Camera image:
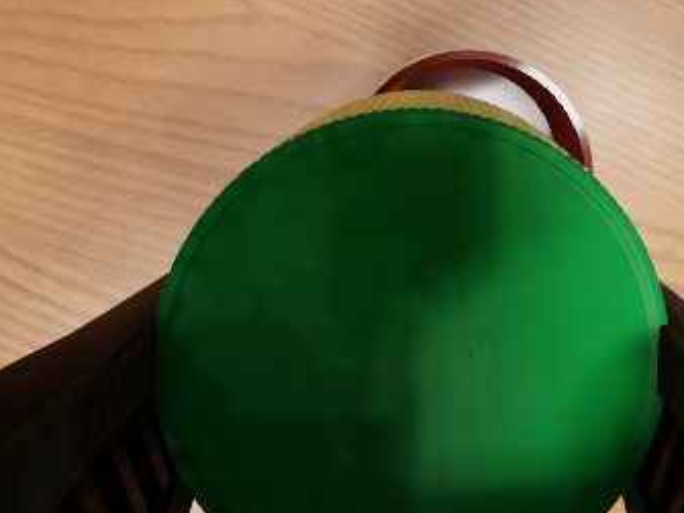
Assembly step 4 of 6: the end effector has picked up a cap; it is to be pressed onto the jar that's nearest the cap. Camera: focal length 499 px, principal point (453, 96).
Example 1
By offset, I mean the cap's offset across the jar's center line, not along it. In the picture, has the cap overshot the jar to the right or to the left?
It has overshot to the left.
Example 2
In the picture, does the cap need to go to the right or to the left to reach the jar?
It needs to go to the right.
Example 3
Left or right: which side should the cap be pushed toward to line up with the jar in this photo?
right
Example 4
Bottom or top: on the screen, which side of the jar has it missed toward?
bottom
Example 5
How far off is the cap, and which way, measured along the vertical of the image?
14.4 mm toward the bottom
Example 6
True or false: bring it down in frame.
False
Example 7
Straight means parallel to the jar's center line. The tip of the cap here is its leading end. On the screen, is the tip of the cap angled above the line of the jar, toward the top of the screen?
Yes
